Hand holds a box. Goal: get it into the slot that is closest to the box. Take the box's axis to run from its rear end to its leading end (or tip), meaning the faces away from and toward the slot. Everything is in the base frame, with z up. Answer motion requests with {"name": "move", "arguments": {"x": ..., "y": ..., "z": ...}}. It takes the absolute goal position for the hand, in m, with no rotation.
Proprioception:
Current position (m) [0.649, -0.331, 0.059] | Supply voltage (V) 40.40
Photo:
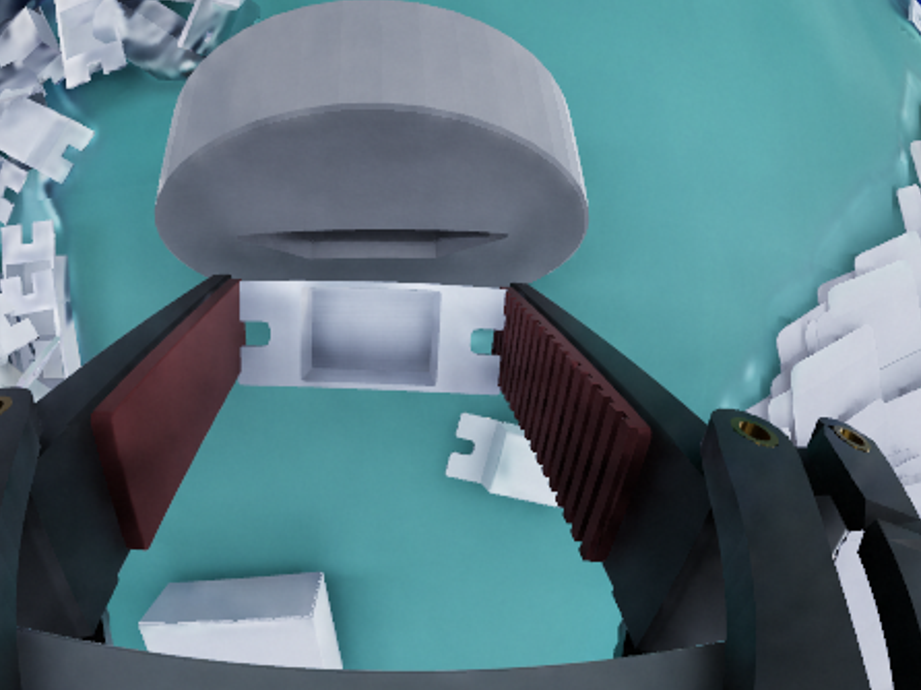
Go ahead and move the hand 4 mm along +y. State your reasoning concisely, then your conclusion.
Now at [0.649, -0.331, 0.059]
Move by [0.000, 0.004, 0.000]
x: 0.649 + 0.000 = 0.649
y: -0.331 + 0.004 = -0.327
z: 0.059 + 0.000 = 0.059
Answer: {"name": "move", "arguments": {"x": 0.649, "y": -0.327, "z": 0.059}}
